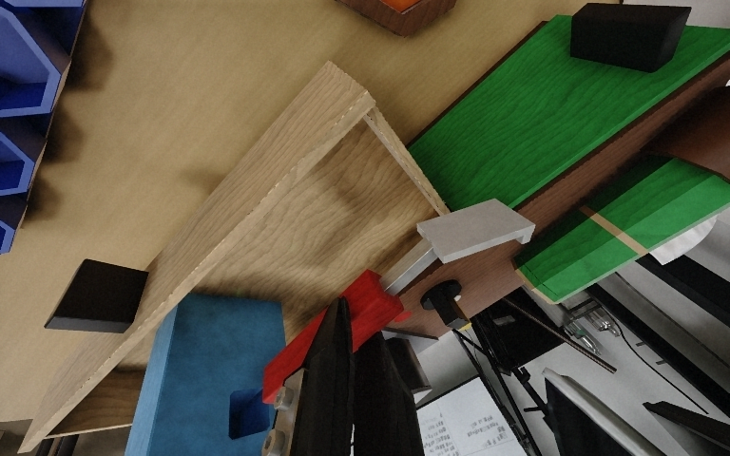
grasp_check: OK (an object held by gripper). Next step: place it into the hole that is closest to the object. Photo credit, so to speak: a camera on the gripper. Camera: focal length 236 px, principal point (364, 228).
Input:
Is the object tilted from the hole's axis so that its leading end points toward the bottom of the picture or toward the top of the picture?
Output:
Down

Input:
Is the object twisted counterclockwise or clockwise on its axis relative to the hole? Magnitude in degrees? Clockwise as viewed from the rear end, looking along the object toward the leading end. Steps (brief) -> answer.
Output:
Across its leading end, its midline runs from (277, 405) to (278, 368)
Matched to the hole, that would run from (280, 405) to (275, 368)
So it's rolled about 9° clockwise
Answer: Clockwise, 9°

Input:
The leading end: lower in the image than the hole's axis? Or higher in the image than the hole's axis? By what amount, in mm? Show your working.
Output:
Leading end at (277, 385), hole at (250, 410)
Gap along the axis ≈ 23.8 mm
Pushed straight in, it lands at (256, 404)
Its miss has a component of 7.6 px toward the top of the picture
Scale that way ≈ 2.19 px/mm
Offset = 7.6 / 2.19 = 3.5 mm
Answer: Higher, 3.5 mm

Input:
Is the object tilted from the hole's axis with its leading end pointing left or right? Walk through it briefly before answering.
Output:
Leading end at (277, 385)
50 mm back along its center line: (339, 330)
If it were straight, that would be at (334, 336)
The difference has a component of 4.9 px right
At about 1.99 px/mm, that's 4.9 / 1.99 = 2.5 mm
Its rear end leans asin(2.5 / 50) = 3° that way, so its leading end points left
Answer: Left

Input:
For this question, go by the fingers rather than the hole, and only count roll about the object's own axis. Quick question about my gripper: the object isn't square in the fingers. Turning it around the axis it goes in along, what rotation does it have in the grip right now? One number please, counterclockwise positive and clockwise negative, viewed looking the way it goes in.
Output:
12°

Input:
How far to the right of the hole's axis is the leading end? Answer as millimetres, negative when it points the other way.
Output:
2.2

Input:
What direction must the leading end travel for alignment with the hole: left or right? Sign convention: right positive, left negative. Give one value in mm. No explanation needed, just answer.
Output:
-2.2
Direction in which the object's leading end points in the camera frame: [-0.67, 0.69, 0.26]
